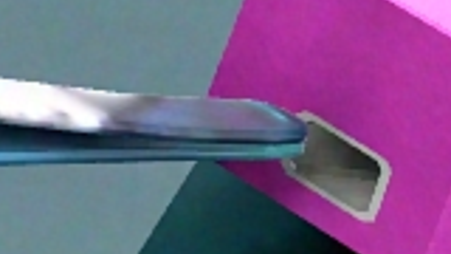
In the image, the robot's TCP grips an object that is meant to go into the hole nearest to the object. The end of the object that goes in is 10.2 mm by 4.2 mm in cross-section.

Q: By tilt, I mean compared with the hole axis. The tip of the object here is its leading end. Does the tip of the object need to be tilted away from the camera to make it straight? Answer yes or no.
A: yes
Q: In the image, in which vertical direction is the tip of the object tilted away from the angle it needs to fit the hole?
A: Up
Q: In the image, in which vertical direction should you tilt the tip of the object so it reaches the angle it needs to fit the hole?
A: Down
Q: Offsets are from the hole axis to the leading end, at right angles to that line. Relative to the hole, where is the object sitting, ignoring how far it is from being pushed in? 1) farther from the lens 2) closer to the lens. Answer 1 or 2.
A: 1
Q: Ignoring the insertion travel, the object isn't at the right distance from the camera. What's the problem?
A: It's too far from the camera.
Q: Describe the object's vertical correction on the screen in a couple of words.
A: Move it down
